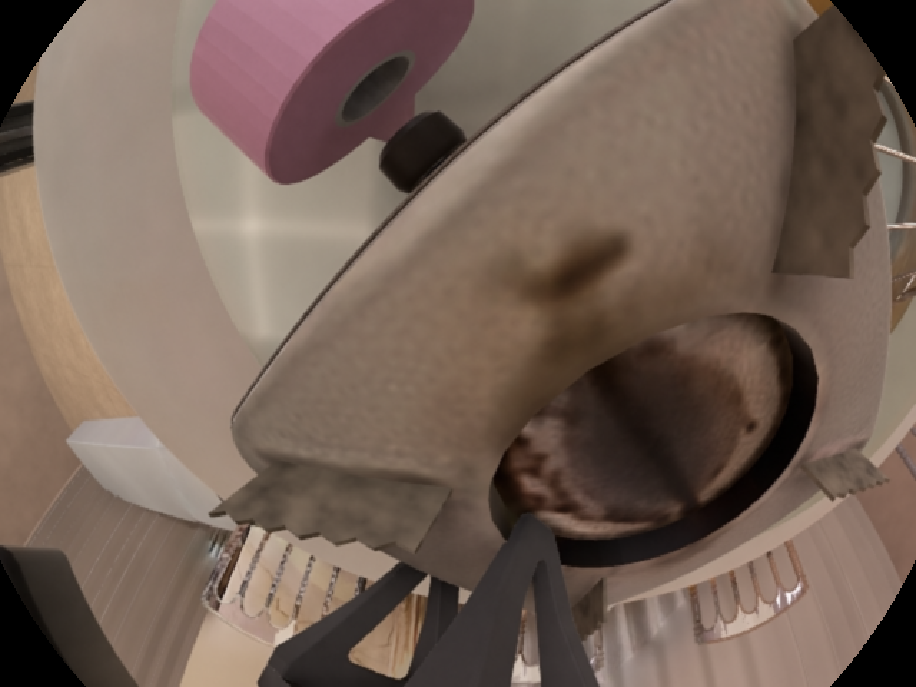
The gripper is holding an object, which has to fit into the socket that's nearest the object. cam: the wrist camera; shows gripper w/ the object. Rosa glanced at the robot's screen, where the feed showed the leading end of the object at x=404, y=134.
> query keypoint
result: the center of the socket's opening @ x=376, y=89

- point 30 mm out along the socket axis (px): x=460, y=168
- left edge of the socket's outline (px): x=344, y=121
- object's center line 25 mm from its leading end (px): x=478, y=208
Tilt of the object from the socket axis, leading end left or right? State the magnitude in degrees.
0°
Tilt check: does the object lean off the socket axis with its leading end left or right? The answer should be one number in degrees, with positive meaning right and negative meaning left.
0
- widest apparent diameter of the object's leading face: 81 px
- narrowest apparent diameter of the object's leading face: 16 px
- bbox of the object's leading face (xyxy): [374, 106, 433, 163]
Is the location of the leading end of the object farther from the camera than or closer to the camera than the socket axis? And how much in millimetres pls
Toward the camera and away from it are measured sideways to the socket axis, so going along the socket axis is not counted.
4.6 mm closer
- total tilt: 1°
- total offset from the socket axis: 5.8 mm
